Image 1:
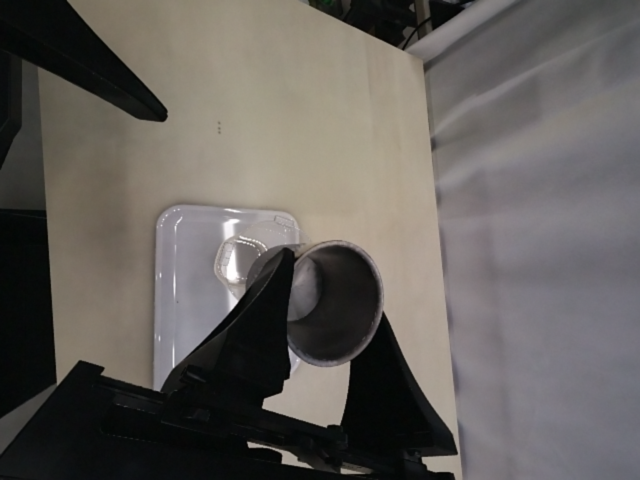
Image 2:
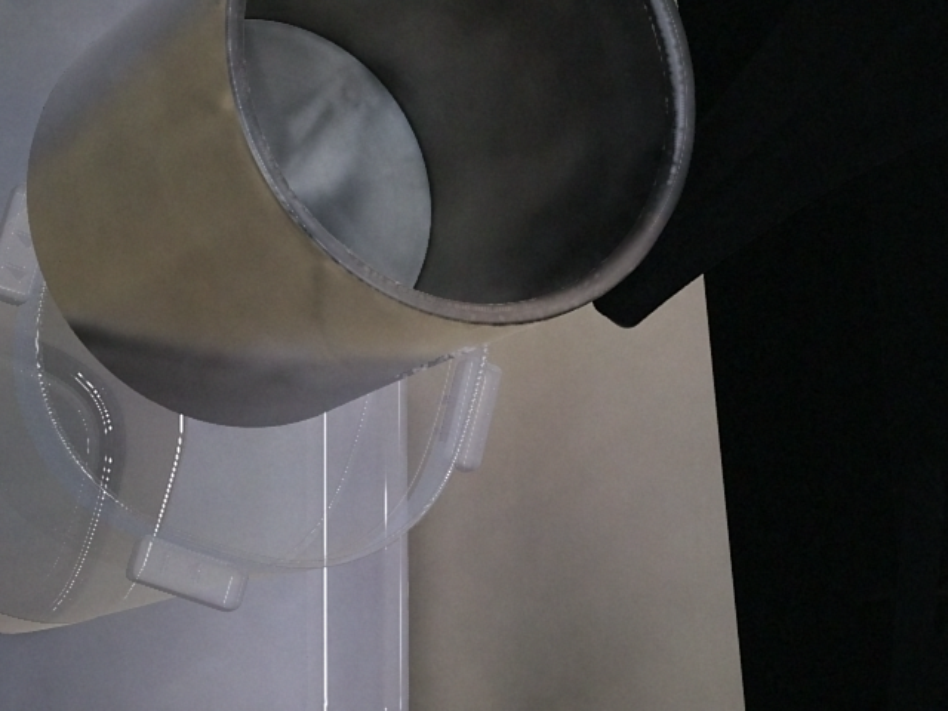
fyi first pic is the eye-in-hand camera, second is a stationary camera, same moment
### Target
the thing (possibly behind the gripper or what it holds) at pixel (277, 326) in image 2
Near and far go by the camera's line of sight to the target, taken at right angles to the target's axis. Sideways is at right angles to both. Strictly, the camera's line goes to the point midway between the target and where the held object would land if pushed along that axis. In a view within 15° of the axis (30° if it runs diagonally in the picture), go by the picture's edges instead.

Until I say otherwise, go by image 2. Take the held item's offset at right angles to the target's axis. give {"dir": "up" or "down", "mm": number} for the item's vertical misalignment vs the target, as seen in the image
{"dir": "up", "mm": 19.0}
